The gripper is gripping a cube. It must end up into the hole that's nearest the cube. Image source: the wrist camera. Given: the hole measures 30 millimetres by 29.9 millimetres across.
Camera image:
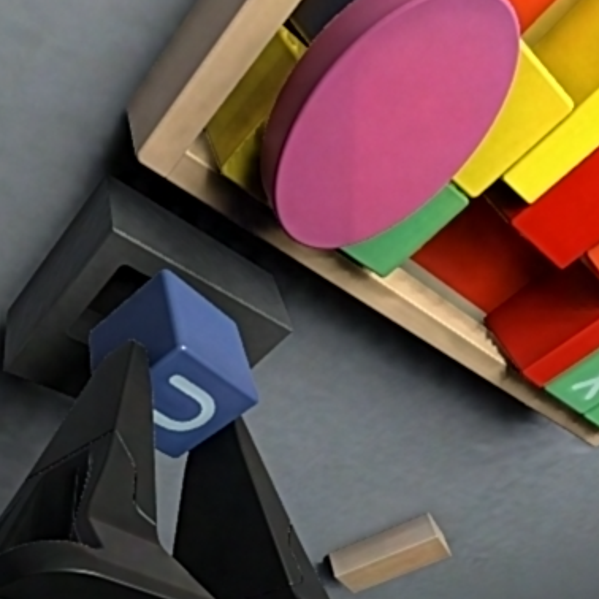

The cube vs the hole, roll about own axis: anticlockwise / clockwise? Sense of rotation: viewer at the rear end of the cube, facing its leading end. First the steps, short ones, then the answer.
Across its leading end, its midline runs from (125, 358) to (203, 295)
Matched to the hole, that would run from (131, 362) to (196, 291)
So it's rolled about 9° clockwise
Answer: clockwise

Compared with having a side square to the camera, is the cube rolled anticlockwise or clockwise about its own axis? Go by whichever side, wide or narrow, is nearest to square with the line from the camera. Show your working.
Across its leading end, its midline runs from (125, 358) to (203, 295)
Square to the camera, that would run from (109, 338) to (216, 318)
So it's rolled about 35° anticlockwise
Answer: anticlockwise

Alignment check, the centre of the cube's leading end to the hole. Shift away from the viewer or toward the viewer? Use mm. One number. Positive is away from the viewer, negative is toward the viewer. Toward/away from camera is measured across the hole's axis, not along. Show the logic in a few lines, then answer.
Leading end at (162, 328), hole at (135, 321)
Gap along the axis ≈ 13.2 mm
Pushed straight in, it lands at (157, 297)
Its miss has a component of 20.1 px toward the viewer
Scale that way ≈ 2.69 px/mm
Offset = 20.1 / 2.69 = 7.5 mm
Answer: +7.5

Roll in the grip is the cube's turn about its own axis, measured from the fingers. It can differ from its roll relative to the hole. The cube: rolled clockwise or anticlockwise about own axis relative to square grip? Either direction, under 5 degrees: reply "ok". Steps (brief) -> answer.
Across its leading end, its midline runs from (125, 358) to (203, 295)
Square in the fingers, that would run from (126, 359) to (202, 294)
So it's rolled about 1° clockwise
Answer: ok
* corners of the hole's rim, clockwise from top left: (122, 262), (207, 308), (147, 371), (64, 334)
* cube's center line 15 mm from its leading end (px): (170, 367)
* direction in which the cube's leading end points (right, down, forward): [-0.14, -0.71, 0.69]
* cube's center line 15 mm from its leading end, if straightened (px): (170, 367)
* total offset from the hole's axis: 10.3 mm
